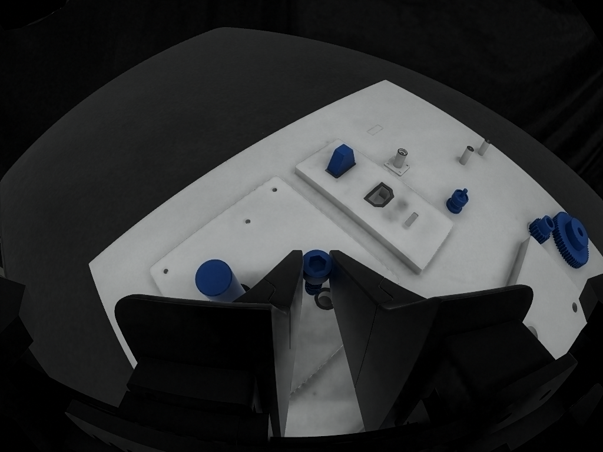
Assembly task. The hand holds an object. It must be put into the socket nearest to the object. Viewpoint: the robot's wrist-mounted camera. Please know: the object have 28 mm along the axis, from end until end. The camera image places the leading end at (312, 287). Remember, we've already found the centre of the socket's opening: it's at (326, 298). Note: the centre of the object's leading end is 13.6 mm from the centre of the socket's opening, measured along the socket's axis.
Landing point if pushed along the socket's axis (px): (311, 295)
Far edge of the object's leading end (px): (315, 280)
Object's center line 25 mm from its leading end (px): (316, 266)
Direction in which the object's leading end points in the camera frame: [-0.02, 0.56, 0.83]
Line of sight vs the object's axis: 21°
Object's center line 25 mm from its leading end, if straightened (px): (316, 269)
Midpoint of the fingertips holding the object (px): (312, 261)

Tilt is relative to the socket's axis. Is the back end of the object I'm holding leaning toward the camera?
No.

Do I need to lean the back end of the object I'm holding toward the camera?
Yes.
